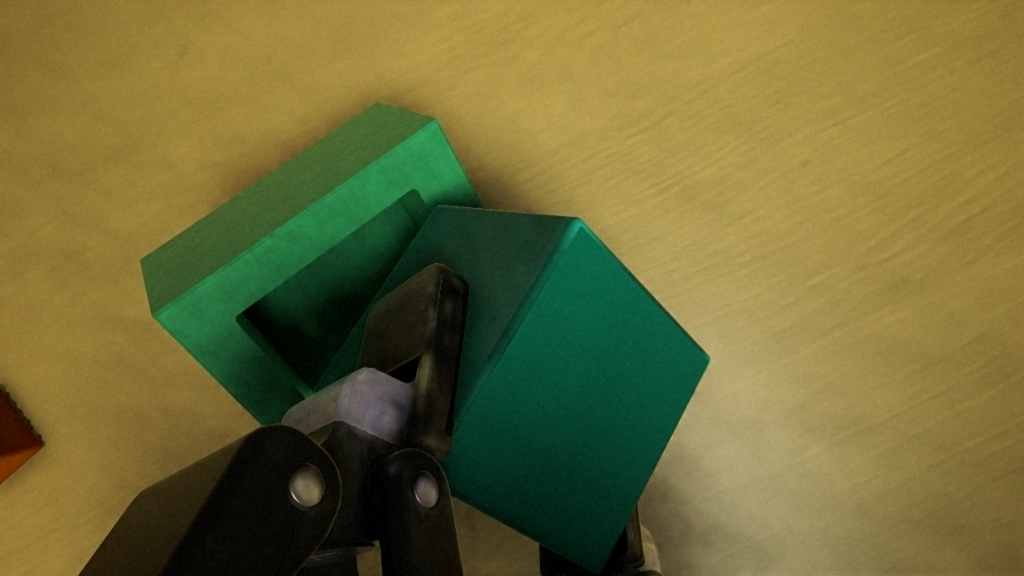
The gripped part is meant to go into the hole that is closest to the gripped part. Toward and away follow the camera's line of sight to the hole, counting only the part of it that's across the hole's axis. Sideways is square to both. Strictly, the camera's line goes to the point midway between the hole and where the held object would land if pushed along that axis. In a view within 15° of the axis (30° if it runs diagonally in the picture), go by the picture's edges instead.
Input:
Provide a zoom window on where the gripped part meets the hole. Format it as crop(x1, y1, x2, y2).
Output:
crop(80, 26, 630, 576)
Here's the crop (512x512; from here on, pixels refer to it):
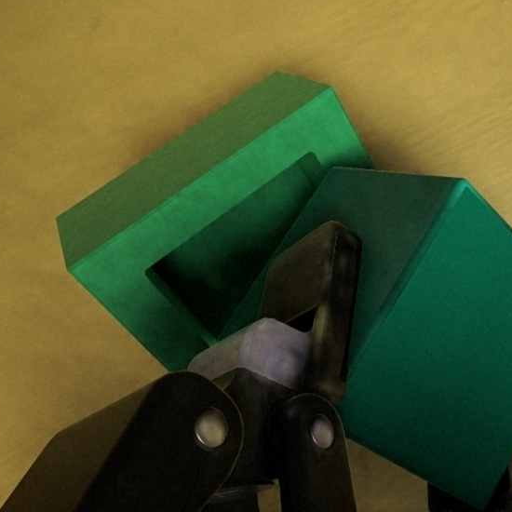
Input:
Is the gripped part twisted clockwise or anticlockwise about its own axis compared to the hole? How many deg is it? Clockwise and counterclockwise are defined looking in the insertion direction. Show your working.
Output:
Across its leading end, its midline runs from [293, 386] to [396, 222]
Matched to the hole, that would run from [274, 371] to [410, 239]
So it's rolled about 16° anticlockwise
=> anticlockwise, 16°
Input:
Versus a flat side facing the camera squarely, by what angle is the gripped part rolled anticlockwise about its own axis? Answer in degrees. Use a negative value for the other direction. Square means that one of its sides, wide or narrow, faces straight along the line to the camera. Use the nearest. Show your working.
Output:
Across its leading end, its midline runs from [293, 386] to [396, 222]
Square to the camera, that would run from [307, 392] to [385, 213]
So it's rolled about 10° clockwise
=> -10
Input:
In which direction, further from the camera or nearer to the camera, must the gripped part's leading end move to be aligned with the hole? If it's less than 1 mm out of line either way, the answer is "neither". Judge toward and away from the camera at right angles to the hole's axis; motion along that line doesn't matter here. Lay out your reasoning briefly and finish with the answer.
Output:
Leading end at [346, 301], hole at [283, 280]
Gap along the axis ≈ 18.3 mm
Pushed straight in, it lands at [318, 275]
Its miss has a component of 21.0 px further from the camera
Scale that way ≈ 3.06 px/mm
Offset = 21.0 / 3.06 = 6.9 mm
=> nearer
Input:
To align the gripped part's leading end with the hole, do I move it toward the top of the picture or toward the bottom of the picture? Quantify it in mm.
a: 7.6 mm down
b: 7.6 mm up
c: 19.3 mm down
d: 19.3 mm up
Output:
a
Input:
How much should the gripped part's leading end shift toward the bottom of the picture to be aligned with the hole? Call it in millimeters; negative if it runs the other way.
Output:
7.6
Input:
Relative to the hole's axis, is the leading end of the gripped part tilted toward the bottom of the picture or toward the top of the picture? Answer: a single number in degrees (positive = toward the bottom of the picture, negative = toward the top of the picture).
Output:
10
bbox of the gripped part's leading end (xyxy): [211, 164, 451, 424]
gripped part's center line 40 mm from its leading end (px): [446, 344]
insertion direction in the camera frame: [-0.51, -0.32, 0.80]
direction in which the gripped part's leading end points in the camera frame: [-0.59, -0.15, 0.79]
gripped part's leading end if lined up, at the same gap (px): [310, 307]
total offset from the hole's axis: 10.2 mm
